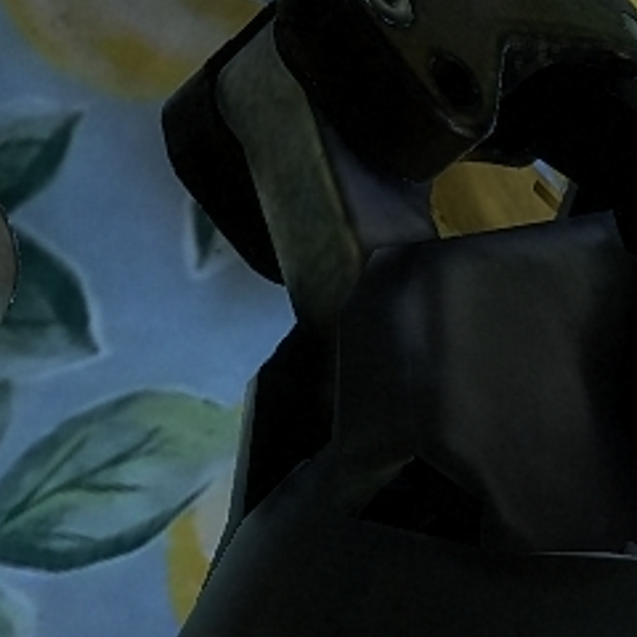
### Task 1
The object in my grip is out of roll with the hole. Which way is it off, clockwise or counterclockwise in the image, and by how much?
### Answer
Clockwise, by 25°.
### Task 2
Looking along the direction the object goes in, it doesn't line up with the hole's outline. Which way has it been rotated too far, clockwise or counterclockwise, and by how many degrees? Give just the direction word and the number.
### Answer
clockwise 25
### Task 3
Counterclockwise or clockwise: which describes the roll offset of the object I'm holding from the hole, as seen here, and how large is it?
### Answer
Clockwise, 25°.
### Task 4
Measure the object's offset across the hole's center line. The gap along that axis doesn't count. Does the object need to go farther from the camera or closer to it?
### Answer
Closer to the camera, by 1.8 mm.
